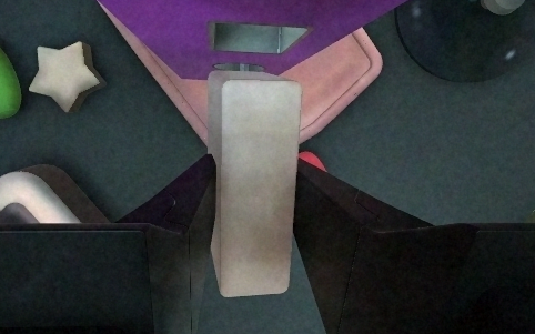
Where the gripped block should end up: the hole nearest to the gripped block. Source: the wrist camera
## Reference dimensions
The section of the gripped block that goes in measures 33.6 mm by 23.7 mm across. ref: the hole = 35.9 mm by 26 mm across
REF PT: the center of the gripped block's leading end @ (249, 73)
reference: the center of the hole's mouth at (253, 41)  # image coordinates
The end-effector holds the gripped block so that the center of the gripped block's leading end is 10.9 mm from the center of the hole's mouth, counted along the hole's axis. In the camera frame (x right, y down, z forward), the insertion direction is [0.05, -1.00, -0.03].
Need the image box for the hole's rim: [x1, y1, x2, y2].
[212, 22, 309, 54]
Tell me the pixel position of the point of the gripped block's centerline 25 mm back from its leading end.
(246, 147)
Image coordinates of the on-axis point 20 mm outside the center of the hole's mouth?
(249, 102)
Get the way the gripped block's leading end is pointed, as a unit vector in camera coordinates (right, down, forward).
[0.03, -0.97, -0.24]
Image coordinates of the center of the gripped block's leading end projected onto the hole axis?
(251, 74)
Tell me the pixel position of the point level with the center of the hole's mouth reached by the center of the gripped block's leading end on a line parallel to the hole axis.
(251, 39)
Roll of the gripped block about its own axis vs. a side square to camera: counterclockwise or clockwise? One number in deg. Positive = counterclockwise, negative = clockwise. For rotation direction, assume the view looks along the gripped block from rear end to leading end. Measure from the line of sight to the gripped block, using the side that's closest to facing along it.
-14.5
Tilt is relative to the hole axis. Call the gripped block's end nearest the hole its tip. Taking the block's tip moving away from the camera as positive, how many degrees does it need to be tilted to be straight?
12.5°
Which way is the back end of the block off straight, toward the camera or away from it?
Away from the camera, by 12.5°.
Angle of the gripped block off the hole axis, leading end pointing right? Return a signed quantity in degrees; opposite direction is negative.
-0.7
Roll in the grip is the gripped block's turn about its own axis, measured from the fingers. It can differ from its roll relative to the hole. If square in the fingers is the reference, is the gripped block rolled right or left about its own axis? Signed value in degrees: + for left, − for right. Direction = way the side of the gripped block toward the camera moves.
-8.9
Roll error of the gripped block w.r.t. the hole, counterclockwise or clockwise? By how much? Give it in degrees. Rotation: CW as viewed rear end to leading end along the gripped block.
8.5 deg clockwise
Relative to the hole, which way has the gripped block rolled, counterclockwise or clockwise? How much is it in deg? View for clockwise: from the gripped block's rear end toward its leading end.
8.5 deg clockwise
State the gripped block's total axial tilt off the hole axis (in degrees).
12.5
